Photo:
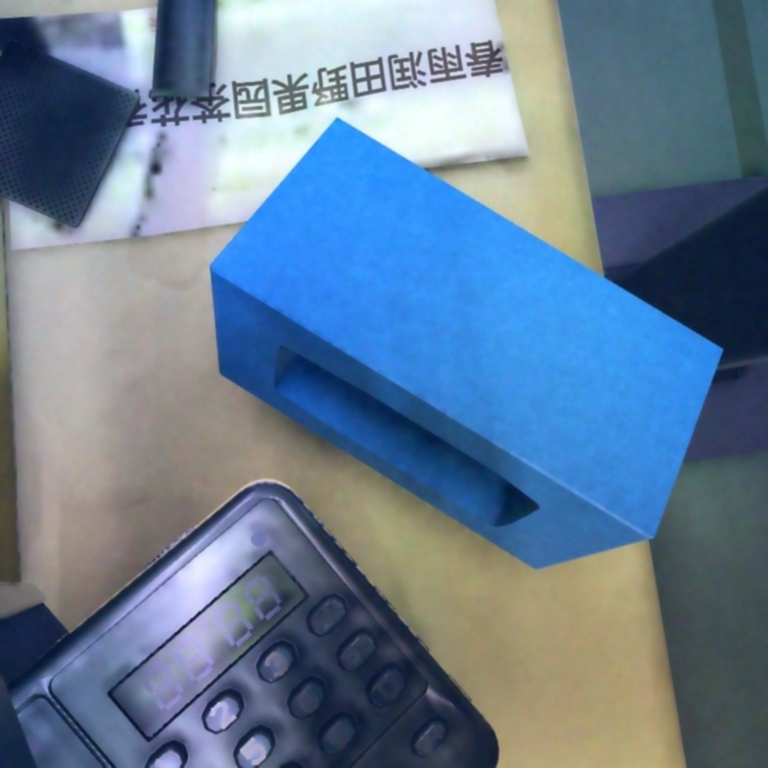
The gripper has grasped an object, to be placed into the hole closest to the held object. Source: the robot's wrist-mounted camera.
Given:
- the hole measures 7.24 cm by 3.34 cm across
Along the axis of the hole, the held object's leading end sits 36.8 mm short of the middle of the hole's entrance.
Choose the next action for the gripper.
Tilt the object's back end 18° right and 9° toward the camera, pivoting on its leading end. Roll it 8° counterclockwise, as seen from its back end. Move the object 14.4 mm left and 18.1 mm away from the camera. Then guide it straight in.
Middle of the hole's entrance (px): (397, 442)
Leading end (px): (384, 596)
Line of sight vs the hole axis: 69°
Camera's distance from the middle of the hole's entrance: 16.5 cm
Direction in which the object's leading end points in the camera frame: [0.75, -0.63, 0.22]
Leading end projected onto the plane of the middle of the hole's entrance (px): (464, 447)
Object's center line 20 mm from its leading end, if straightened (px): (332, 693)
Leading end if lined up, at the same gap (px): (319, 572)
